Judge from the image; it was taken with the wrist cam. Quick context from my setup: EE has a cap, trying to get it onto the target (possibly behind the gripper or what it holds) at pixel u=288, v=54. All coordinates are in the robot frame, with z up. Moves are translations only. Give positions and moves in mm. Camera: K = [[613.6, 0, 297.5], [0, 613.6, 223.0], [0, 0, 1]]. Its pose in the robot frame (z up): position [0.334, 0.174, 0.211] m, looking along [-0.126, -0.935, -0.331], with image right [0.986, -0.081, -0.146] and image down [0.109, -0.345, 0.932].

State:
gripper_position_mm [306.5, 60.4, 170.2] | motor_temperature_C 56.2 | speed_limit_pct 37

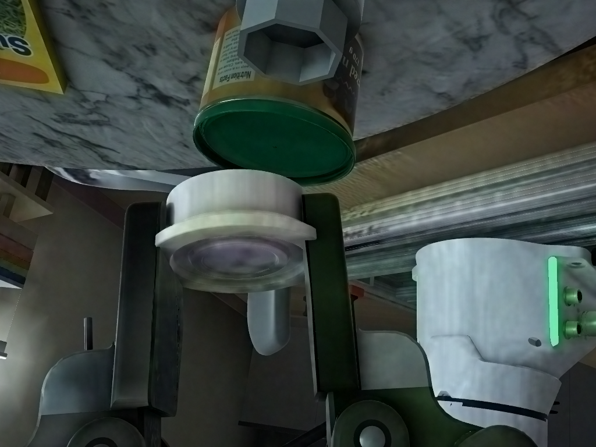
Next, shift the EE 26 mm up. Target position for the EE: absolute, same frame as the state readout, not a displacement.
[306.5, 60.4, 196.2]

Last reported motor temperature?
56.2 C
